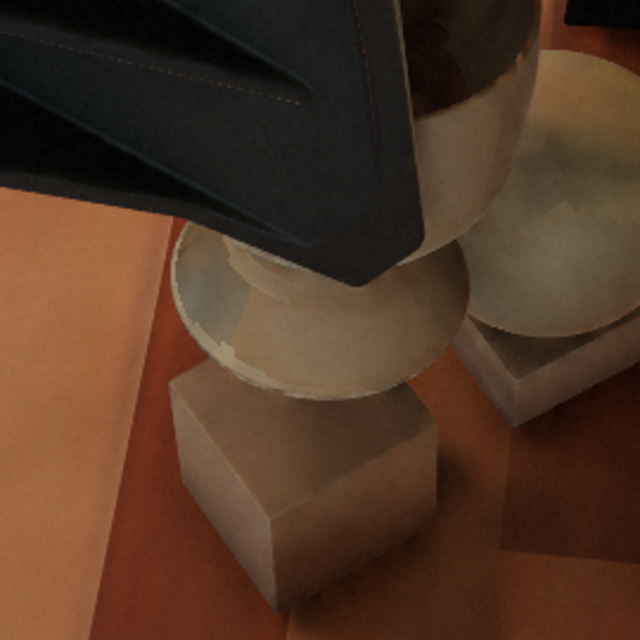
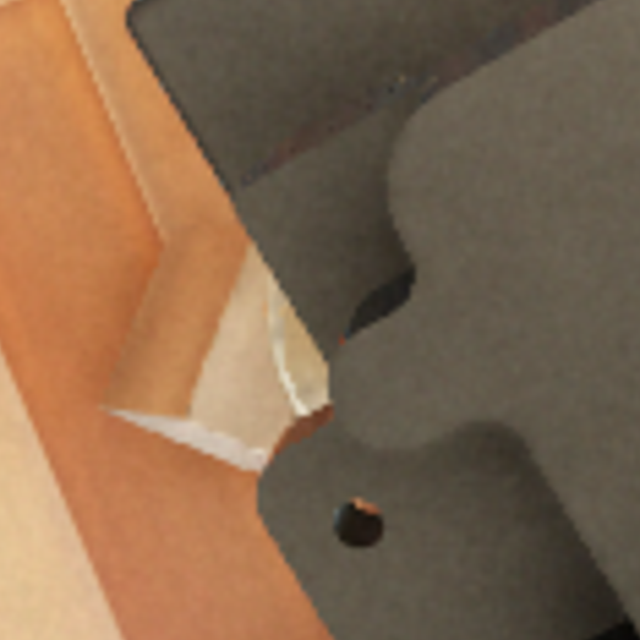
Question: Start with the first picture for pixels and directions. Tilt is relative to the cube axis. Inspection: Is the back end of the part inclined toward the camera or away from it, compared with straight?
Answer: The back end is inclined 5° away from the camera.
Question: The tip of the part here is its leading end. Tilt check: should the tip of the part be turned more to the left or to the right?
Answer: right
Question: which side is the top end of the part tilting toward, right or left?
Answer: right
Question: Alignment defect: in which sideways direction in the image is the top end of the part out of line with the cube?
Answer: Right
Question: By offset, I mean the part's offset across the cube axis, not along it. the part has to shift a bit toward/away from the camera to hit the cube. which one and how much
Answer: toward, 4 mm
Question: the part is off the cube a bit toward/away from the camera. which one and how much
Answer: away, 4 mm
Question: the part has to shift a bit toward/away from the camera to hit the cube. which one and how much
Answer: toward, 4 mm
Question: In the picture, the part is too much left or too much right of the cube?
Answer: Too much right
